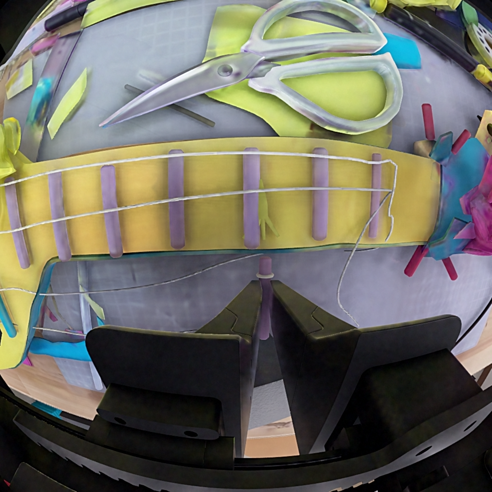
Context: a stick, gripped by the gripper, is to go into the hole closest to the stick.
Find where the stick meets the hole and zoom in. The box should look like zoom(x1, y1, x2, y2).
zoom(200, 260, 330, 390)
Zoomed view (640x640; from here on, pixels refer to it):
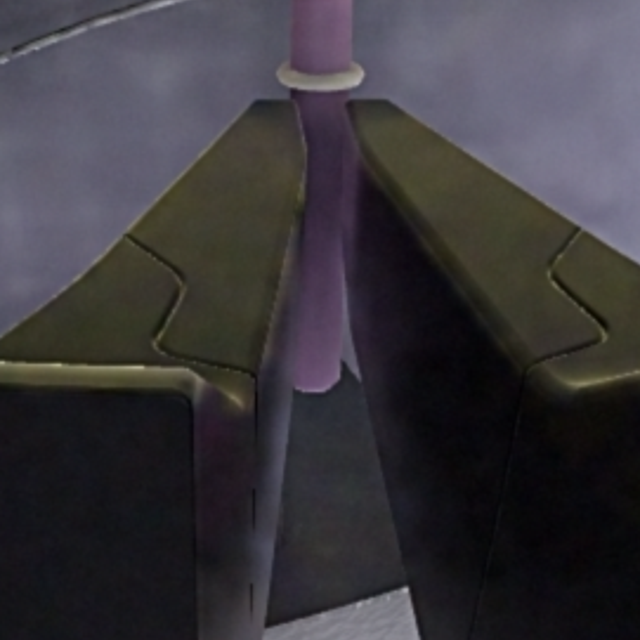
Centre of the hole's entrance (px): [261, 524]
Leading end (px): [311, 382]
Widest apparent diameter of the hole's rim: 80 px
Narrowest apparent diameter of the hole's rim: 53 px
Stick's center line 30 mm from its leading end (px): [319, 94]
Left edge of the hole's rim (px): [220, 522]
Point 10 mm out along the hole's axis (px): [263, 455]
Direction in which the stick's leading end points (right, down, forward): [0.00, 0.99, 0.13]
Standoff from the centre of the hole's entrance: 17.8 mm
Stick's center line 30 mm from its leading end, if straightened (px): [325, 109]
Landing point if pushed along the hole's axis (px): [304, 510]
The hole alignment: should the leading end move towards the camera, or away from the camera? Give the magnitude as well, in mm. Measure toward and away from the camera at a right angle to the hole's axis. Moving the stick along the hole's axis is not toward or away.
Towards, 2.5 mm
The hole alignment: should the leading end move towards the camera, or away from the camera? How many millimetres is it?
Towards, 2.5 mm
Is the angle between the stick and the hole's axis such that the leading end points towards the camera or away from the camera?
Towards
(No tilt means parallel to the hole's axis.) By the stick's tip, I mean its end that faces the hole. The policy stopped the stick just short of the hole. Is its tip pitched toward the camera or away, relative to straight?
Its tip is pitched toward the camera.
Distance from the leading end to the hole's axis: 5.1 mm
